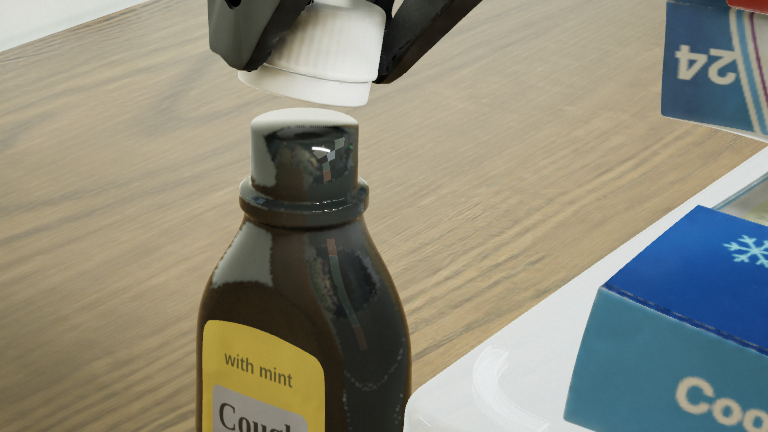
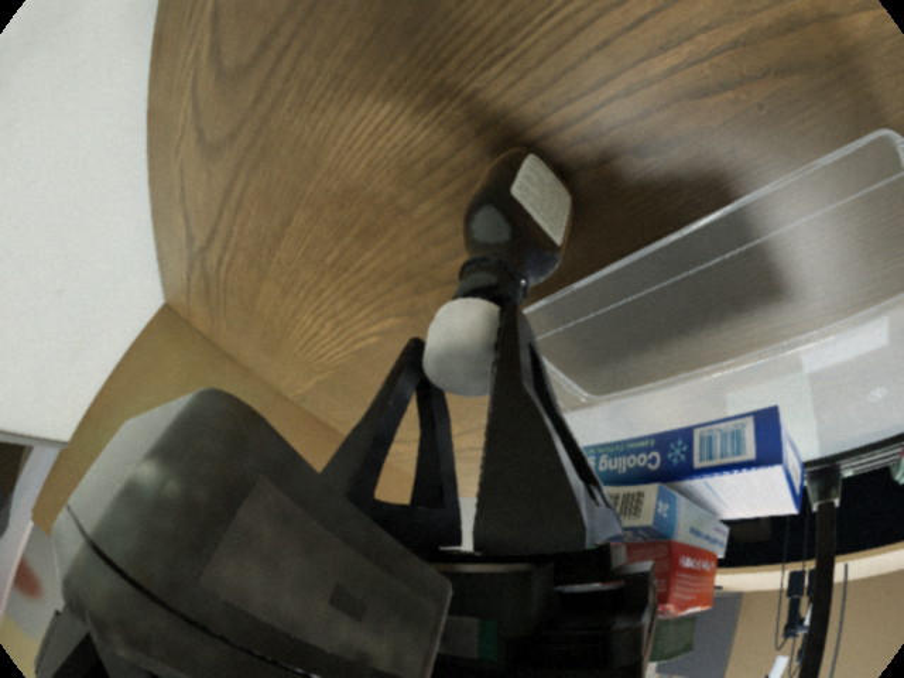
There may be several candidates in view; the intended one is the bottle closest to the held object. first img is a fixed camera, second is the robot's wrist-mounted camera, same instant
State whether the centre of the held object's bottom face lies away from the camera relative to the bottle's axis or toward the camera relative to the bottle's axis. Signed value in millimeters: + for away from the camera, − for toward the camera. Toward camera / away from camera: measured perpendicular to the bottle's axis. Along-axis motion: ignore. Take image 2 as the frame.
+1
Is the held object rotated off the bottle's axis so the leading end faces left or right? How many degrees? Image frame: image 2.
10 deg left
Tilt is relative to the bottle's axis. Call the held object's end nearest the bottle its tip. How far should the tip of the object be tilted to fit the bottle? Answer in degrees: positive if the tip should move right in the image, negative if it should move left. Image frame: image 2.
+10°
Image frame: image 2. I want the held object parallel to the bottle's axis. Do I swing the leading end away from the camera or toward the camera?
toward
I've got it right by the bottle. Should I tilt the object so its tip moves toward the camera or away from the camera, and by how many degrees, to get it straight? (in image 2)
Tip toward the camera, 10°
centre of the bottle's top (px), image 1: [304, 125]
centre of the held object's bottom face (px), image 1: [302, 90]
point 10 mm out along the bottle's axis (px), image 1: [304, 82]
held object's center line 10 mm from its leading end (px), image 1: [311, 46]
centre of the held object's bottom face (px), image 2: [473, 328]
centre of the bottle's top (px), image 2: [481, 311]
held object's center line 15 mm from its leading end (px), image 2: [468, 358]
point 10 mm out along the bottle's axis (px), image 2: [473, 330]
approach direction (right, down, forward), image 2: [0.35, -0.75, 0.56]
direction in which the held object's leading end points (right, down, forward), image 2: [0.14, -0.71, 0.69]
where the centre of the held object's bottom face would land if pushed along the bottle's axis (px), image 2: [479, 312]
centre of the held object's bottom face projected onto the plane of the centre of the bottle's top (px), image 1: [301, 126]
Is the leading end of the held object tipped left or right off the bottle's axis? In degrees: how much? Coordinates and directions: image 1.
12 deg left
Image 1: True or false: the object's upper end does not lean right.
false
